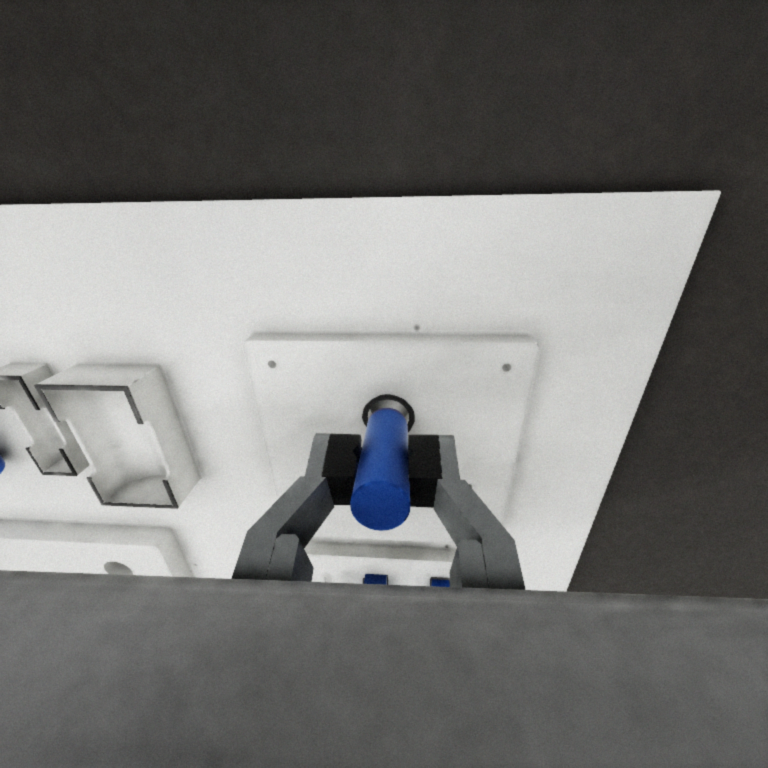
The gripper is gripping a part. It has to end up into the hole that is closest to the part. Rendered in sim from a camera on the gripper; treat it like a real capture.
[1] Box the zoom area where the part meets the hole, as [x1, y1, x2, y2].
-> [260, 350, 490, 580]
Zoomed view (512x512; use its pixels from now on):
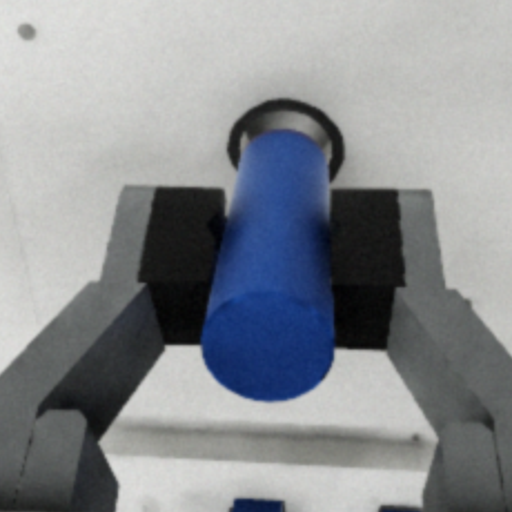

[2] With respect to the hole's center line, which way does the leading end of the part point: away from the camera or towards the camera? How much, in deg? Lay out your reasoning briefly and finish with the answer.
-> If it were straight, the part would be seen about 35° from end-on
It's seen about 26° from end-on
Its back end leans 35 - 26 = 9° towards the camera, so its leading end points away from the camera
=> Away, 9°

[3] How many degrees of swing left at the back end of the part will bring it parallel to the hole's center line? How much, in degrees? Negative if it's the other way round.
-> 0
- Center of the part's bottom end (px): (283, 168)
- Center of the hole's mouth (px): (285, 150)
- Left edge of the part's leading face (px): (239, 163)
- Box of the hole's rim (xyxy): [240, 110, 331, 187]
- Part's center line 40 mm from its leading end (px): (270, 303)
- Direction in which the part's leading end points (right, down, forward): [0.05, -0.33, 0.94]
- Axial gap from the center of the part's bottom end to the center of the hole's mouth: 6.0 mm
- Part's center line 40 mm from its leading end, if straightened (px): (265, 340)
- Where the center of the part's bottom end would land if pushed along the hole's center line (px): (285, 149)
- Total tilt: 9°
